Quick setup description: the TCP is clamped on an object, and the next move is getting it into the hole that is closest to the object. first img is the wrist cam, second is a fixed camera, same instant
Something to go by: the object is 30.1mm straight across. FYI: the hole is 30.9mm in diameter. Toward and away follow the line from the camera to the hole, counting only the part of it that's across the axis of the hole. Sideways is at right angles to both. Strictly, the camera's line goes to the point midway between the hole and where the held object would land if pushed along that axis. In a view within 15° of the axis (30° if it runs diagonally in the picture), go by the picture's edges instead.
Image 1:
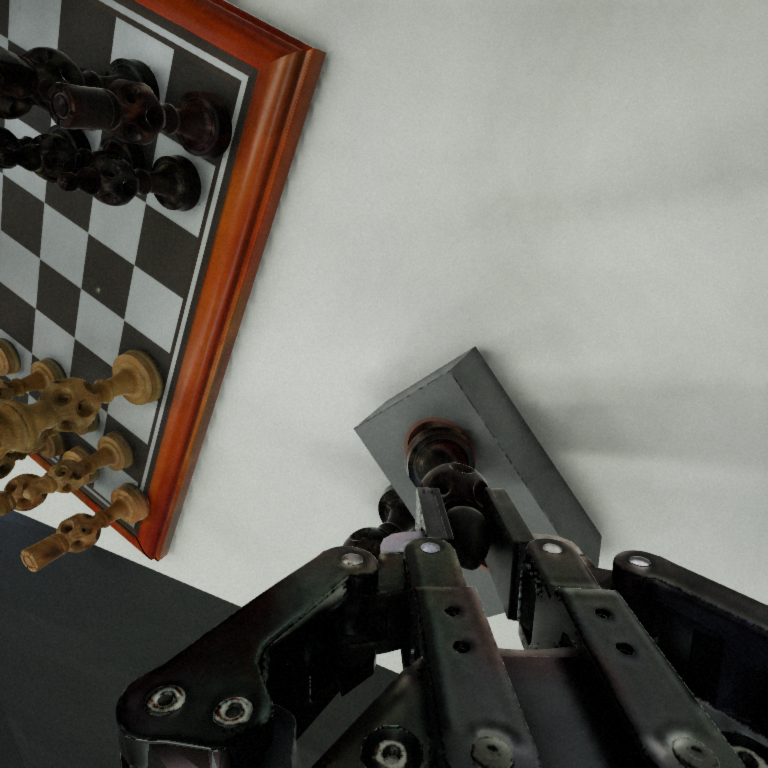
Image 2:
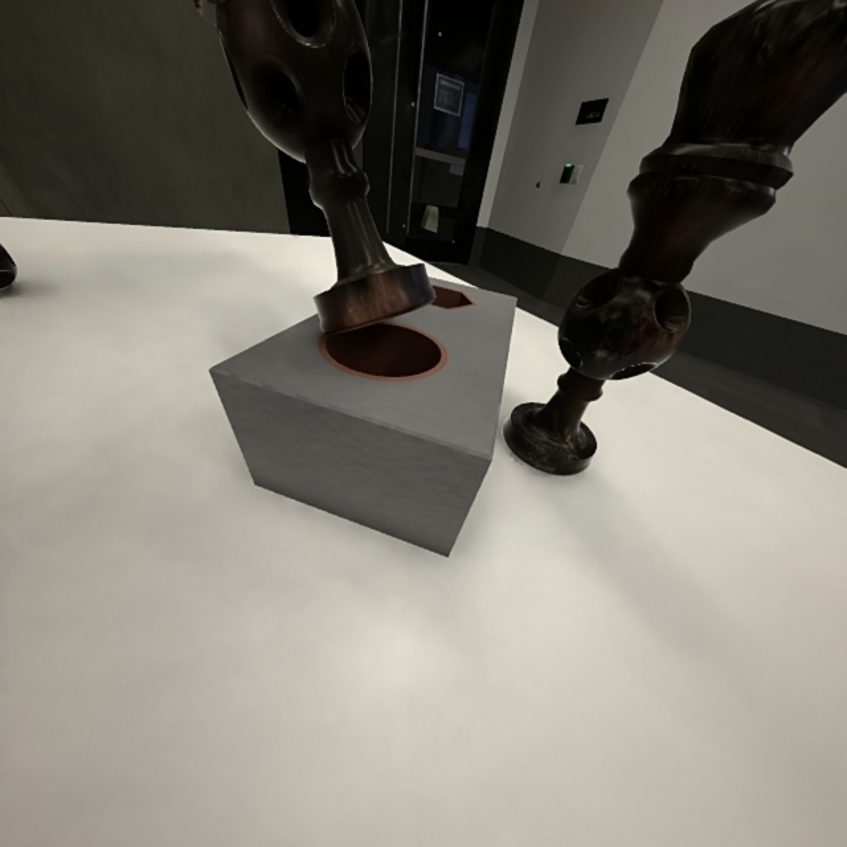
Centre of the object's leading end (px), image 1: (438, 459)
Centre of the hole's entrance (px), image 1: (439, 452)
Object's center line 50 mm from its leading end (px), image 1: (457, 505)
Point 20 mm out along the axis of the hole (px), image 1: (423, 473)
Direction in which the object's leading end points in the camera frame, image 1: [-0.02, -0.17, 0.99]
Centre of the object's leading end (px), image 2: (380, 318)
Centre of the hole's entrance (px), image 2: (385, 346)
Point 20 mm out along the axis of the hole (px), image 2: (390, 264)
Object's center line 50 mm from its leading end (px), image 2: (291, 41)
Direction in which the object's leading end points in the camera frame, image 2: [0.27, 0.87, 0.42]
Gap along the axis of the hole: 0.69 cm
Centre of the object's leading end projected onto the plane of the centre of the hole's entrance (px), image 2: (379, 343)
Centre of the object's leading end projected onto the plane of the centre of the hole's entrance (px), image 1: (444, 452)
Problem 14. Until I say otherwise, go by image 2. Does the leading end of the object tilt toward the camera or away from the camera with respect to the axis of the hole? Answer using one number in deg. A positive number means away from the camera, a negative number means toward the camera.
-18
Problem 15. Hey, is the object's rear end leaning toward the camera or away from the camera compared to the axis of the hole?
Away
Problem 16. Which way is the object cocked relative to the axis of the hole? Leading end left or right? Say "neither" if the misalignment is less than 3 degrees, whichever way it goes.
Right
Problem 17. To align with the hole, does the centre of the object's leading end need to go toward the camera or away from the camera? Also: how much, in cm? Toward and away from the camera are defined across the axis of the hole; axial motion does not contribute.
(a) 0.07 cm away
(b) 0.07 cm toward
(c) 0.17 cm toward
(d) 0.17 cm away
c
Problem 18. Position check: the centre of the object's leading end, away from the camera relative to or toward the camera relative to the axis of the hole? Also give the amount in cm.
Away, 0.17 cm
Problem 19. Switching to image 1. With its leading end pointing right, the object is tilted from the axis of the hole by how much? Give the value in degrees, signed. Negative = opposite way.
-16
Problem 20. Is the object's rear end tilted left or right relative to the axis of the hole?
Right
